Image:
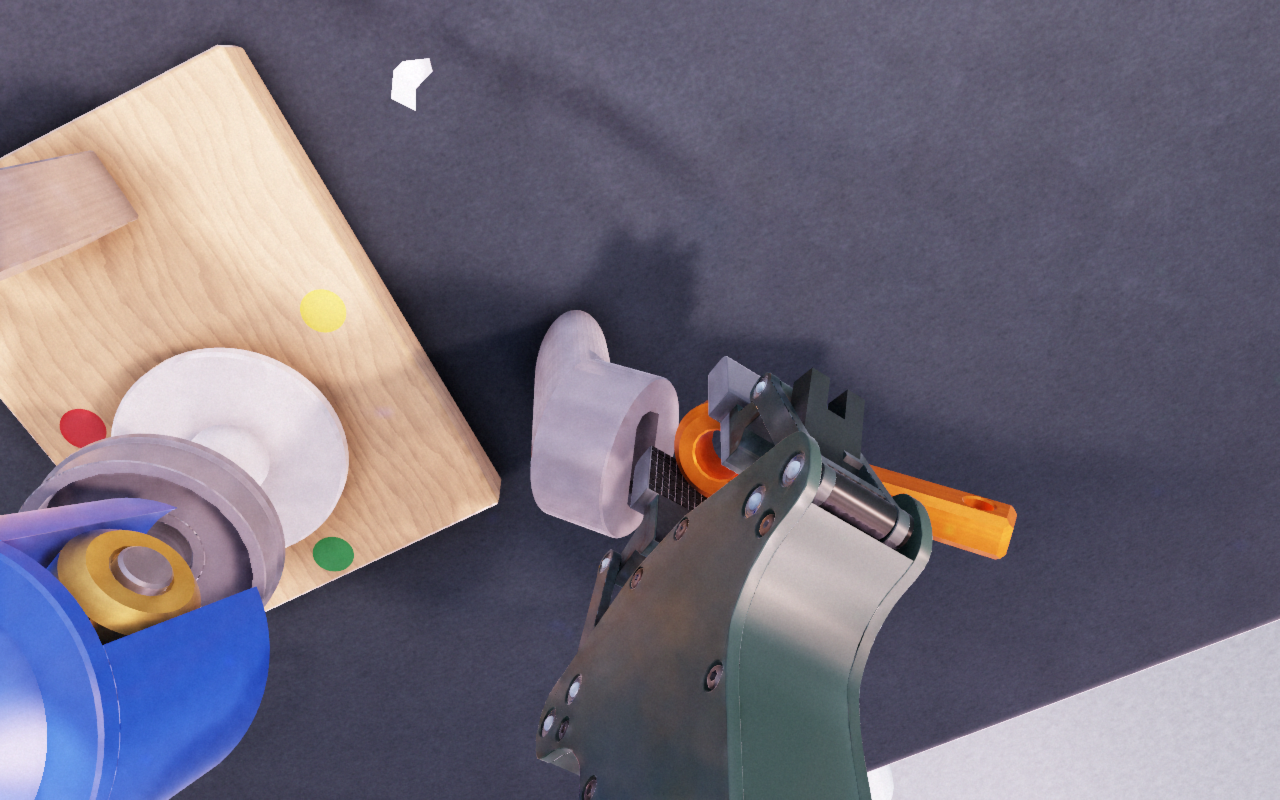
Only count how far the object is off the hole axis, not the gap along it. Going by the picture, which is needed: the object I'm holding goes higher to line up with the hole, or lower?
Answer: lower
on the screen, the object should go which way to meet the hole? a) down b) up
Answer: a
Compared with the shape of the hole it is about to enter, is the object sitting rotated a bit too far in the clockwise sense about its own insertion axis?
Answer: Yes
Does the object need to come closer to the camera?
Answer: No.
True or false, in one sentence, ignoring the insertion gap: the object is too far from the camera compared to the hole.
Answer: False, it is not too far from the camera.
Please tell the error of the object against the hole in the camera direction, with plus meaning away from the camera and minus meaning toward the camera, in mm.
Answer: -5 mm
